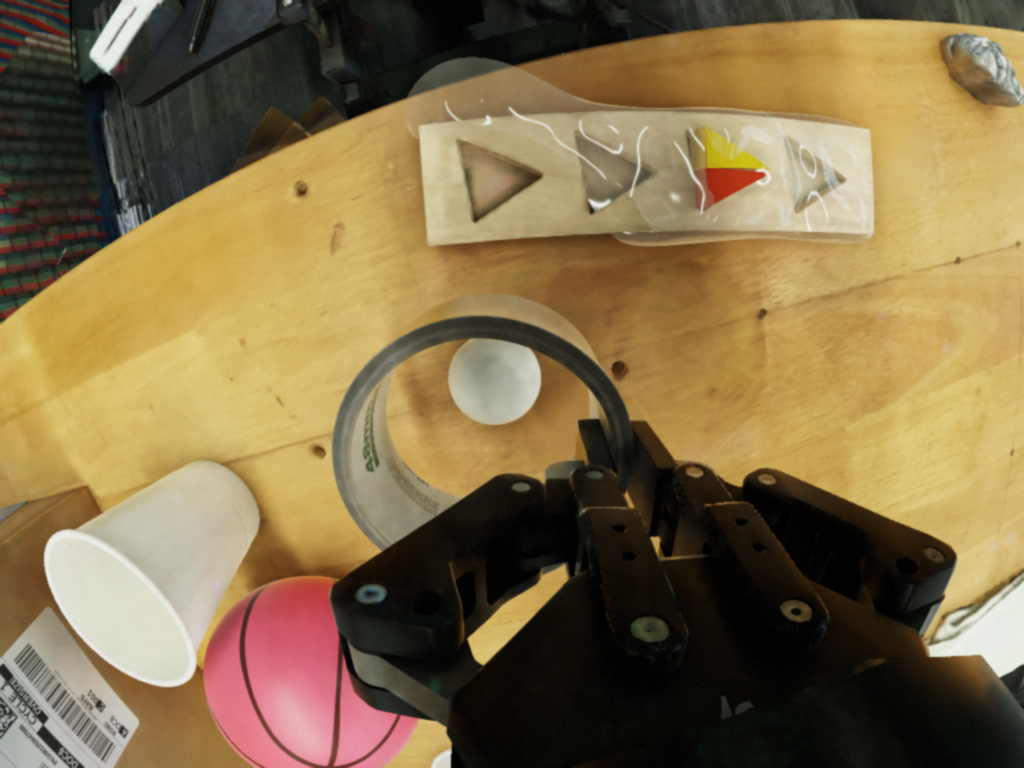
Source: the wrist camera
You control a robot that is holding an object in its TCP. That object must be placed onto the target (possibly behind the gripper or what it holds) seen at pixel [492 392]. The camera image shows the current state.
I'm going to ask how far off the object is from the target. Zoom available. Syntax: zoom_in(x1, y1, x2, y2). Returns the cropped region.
zoom_in(350, 240, 720, 610)
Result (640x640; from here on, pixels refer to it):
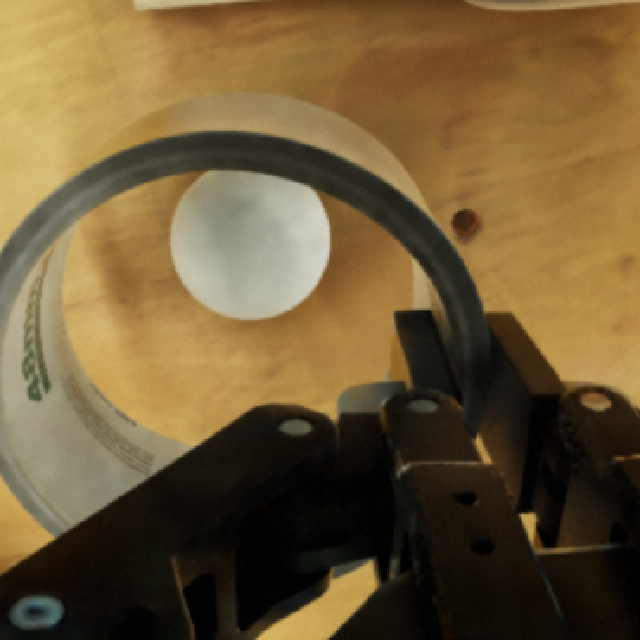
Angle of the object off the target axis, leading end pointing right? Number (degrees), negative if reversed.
0
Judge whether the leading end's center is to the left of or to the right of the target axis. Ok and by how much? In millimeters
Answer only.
1.6 mm left
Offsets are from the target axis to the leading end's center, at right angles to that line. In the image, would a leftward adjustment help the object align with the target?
No
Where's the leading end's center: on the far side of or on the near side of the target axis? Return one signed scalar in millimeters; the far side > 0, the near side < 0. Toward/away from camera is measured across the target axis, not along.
4.4
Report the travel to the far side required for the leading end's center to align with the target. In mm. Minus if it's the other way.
-4.4
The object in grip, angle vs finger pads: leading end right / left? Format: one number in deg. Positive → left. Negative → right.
0
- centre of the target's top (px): (246, 263)
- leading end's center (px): (234, 294)
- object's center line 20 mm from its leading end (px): (228, 328)
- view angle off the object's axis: 20°
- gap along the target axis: 9.5 mm
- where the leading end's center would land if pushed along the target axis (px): (236, 280)
